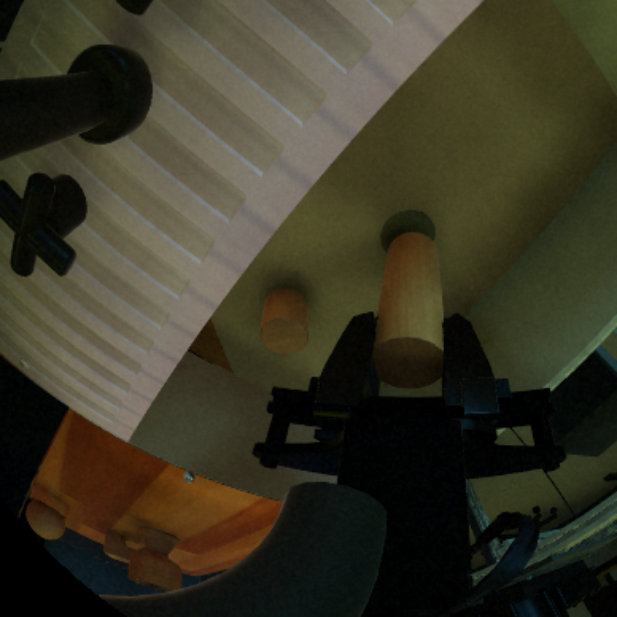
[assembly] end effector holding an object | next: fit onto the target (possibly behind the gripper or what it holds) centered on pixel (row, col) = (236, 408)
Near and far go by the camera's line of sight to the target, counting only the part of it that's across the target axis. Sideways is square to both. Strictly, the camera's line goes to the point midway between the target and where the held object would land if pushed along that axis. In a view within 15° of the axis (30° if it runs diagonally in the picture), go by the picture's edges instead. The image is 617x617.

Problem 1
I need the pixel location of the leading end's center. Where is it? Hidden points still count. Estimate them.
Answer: (412, 254)

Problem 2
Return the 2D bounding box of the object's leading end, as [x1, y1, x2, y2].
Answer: [387, 231, 437, 275]

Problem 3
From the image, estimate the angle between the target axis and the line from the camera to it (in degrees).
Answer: 30

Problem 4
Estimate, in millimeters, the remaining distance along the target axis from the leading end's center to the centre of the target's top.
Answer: 11 mm

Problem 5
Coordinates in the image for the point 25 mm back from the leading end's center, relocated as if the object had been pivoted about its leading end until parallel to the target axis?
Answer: (424, 277)

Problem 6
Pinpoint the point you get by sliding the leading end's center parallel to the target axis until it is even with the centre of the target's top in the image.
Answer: (408, 245)

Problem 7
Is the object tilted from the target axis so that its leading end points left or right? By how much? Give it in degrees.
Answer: 13° right

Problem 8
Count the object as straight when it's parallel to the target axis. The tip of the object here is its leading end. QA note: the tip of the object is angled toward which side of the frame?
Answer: Right

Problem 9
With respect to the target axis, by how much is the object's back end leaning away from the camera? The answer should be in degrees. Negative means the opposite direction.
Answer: -7

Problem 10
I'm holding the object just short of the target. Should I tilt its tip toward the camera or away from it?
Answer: Toward the camera.

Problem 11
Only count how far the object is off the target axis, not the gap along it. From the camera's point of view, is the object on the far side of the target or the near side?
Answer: The far side

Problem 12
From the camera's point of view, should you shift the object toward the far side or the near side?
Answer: The near side

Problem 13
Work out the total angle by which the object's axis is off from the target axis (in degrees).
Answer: 15
